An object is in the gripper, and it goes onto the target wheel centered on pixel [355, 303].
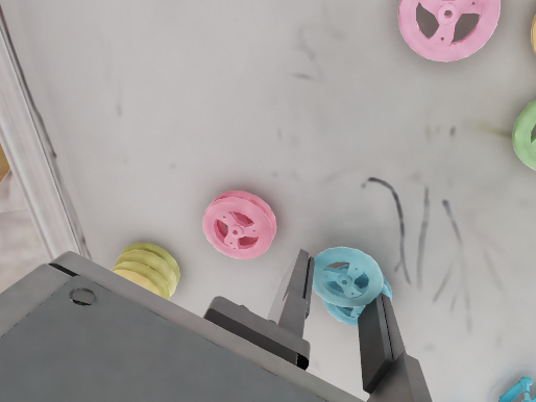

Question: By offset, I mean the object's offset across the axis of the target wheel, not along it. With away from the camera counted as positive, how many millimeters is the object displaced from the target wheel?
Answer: -17 mm
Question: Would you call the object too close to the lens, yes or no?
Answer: Yes
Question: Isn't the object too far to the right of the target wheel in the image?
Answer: No
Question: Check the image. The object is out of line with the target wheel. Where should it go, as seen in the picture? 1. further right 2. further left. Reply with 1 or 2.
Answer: 1
